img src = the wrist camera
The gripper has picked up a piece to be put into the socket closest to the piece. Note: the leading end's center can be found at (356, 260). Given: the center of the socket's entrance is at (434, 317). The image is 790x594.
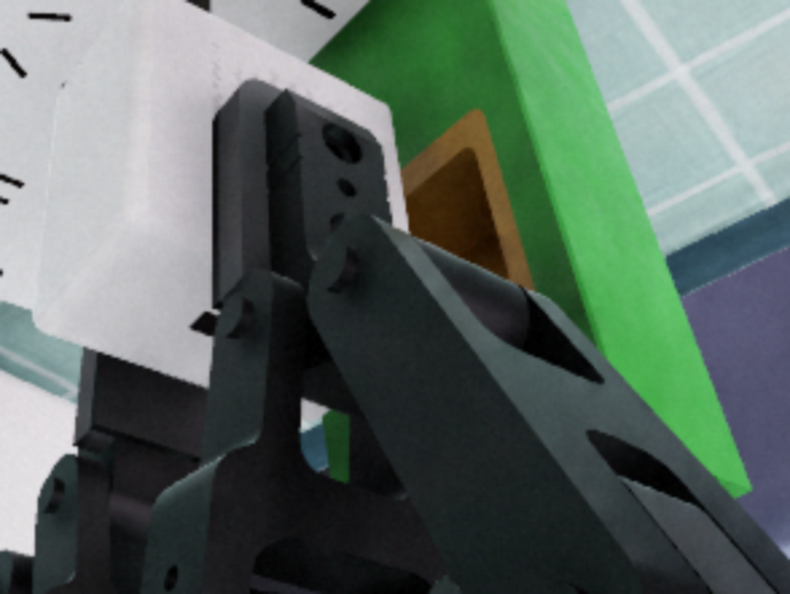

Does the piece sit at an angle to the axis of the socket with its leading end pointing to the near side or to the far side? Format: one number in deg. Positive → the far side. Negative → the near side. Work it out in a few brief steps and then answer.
If it were straight, the piece would be seen about 54° from end-on
It's seen about 59° from end-on
Its back end leans 59 - 54 = 5° to the far side, so its leading end points to the near side
Answer: -5
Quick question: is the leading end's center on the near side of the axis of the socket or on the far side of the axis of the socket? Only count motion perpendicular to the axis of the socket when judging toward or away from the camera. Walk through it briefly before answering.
Leading end at (356, 260), socket at (434, 317)
Gap along the axis ≈ 4.4 mm
Pushed straight in, it lands at (376, 269)
Its miss has a component of 72.1 px to the far side
Scale that way ≈ 4.05 px/mm
Offset = 72.1 / 4.05 = 17.8 mm
Answer: far side
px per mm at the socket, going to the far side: 4.4
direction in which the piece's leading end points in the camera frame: [0.81, 0.34, 0.47]
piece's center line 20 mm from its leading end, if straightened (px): (255, 217)
